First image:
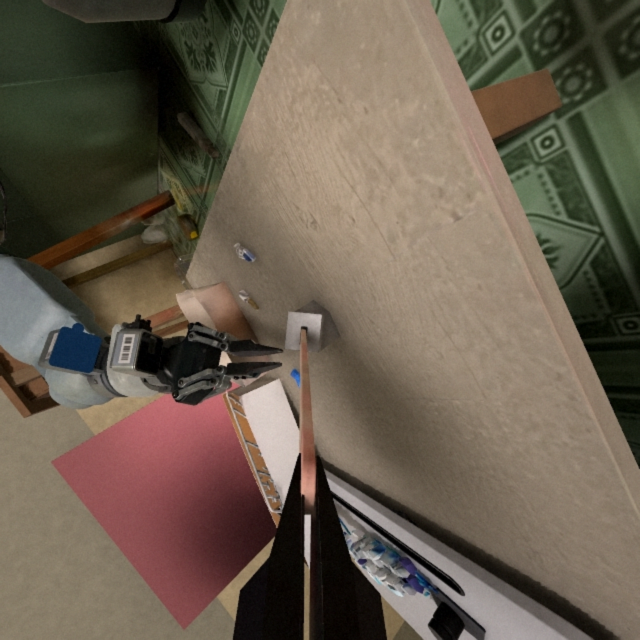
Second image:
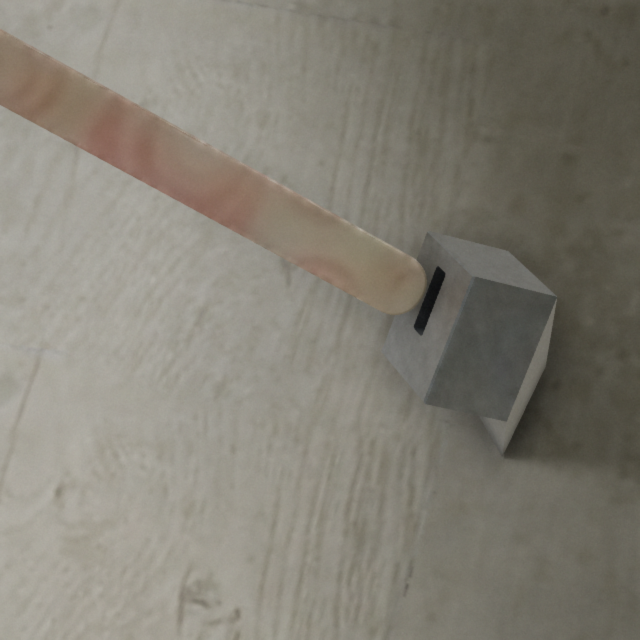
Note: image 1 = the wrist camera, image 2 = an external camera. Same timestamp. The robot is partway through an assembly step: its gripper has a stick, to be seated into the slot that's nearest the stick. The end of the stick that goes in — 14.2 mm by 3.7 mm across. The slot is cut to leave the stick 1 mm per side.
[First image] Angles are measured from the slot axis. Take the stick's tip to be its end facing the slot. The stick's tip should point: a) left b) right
b
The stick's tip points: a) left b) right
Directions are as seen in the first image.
a
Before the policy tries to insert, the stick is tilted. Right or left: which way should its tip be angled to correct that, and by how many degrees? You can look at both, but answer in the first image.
Right, 8 degrees
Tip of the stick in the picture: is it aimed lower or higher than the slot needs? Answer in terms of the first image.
higher
